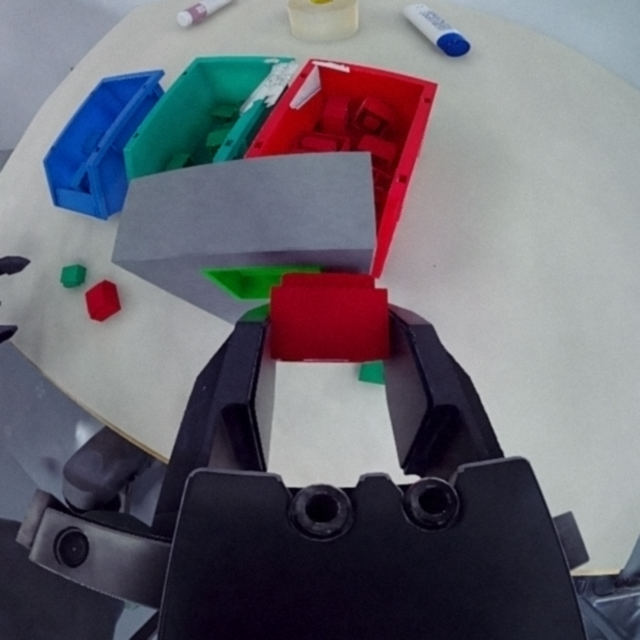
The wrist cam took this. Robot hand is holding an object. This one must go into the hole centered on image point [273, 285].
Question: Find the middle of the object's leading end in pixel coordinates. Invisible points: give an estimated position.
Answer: (326, 285)
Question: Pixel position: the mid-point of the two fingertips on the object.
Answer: (325, 316)
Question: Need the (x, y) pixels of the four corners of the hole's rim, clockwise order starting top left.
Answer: (207, 271), (319, 267), (327, 297), (241, 298)
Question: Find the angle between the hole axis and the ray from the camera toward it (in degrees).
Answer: 74 degrees
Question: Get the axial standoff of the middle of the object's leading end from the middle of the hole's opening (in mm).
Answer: 4.1 mm
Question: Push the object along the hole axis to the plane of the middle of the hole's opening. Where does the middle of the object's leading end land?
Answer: (326, 272)
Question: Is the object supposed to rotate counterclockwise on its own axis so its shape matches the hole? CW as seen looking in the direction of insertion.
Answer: Yes
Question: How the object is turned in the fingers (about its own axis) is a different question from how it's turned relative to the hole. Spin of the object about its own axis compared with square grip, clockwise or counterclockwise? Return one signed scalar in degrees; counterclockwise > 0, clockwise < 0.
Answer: -1
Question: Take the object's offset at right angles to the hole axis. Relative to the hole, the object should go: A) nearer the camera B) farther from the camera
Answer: B
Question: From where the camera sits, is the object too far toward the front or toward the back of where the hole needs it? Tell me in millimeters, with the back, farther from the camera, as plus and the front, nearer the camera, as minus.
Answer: -16.2 mm
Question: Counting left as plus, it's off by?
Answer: -17.5 mm
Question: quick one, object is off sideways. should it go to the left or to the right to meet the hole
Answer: to the left
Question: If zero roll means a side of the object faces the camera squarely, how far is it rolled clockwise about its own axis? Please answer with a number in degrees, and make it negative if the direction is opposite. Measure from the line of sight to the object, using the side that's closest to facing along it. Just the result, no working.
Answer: 3
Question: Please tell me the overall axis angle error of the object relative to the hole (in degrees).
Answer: 1 degree
